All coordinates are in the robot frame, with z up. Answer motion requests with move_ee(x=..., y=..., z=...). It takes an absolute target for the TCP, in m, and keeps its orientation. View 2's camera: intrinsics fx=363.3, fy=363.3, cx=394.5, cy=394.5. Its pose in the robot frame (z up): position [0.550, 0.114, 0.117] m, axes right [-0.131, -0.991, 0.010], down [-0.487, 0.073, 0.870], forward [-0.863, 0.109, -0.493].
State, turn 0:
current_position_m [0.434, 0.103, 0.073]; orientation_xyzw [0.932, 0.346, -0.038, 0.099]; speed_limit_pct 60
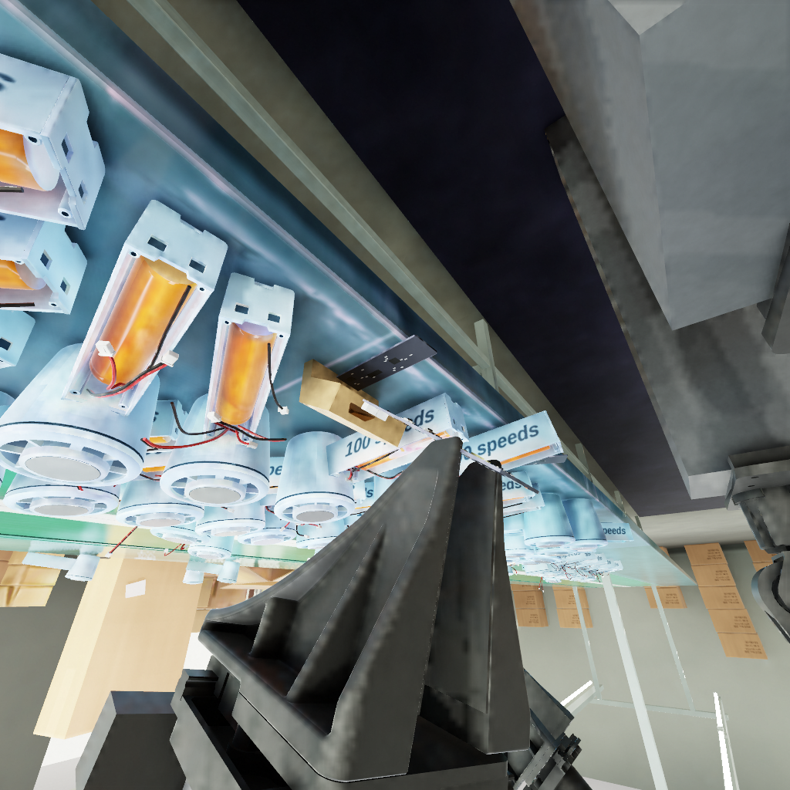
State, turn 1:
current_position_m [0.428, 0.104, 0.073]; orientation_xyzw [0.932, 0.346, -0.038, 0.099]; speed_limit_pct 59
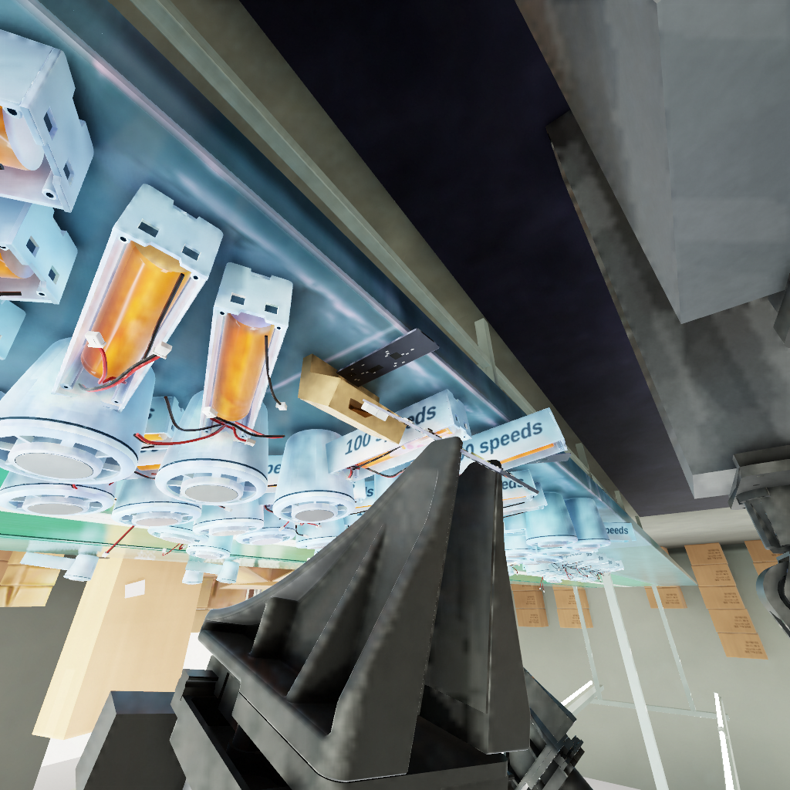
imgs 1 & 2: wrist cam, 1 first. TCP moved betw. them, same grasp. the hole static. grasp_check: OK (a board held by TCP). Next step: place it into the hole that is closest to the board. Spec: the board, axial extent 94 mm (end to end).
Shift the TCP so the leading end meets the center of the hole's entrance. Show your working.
Now at [0.428, 0.104, 0.073]
Move by [-0.002, 0.008, -0.002]
x: 0.428 - 0.002 = 0.426
y: 0.104 + 0.008 = 0.112
z: 0.073 - 0.002 = 0.071
Answer: move_ee(x=0.426, y=0.112, z=0.071)
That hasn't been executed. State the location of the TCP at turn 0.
[0.434, 0.103, 0.073]
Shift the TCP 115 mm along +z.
move_ee(x=0.428, y=0.104, z=0.188)
